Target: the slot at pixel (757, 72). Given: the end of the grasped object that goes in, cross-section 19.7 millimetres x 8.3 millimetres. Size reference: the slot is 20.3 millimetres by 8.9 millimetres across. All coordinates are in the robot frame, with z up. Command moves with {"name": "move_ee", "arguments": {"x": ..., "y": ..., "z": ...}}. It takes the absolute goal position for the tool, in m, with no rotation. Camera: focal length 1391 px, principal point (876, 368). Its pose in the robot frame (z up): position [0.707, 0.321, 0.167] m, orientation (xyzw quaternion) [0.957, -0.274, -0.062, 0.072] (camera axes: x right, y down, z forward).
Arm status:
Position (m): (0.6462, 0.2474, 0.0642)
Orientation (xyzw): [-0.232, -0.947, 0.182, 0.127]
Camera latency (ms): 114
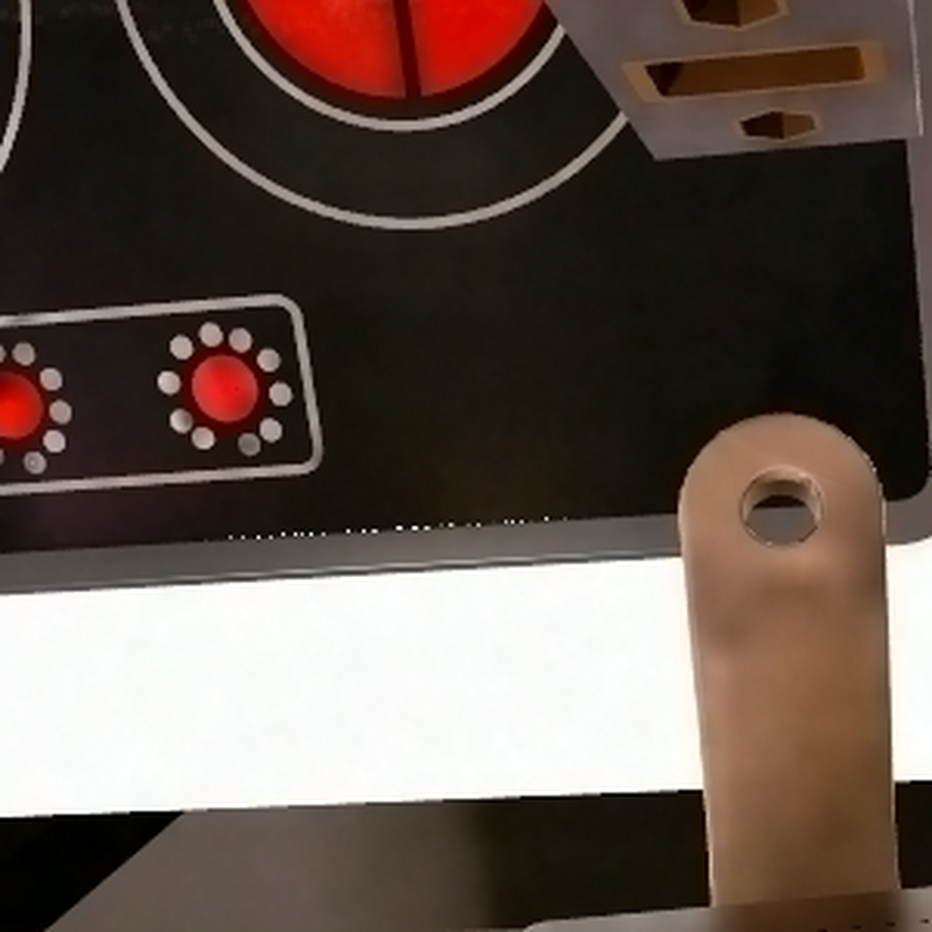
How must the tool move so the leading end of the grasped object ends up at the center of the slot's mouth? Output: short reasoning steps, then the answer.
Now at (0.6462, 0.2474, 0.0642)
Move by (0.0176, 0.0301, 0.0004)
x: 0.6462 + 0.0176 = 0.6638
y: 0.2474 + 0.0301 = 0.2775
z: 0.0642 + 0.0004 = 0.0646
Answer: {"name": "move_ee", "arguments": {"x": 0.6638, "y": 0.2775, "z": 0.0646}}

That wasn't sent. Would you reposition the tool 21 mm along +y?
{"name": "move_ee", "arguments": {"x": 0.6462, "y": 0.2684, "z": 0.0642}}
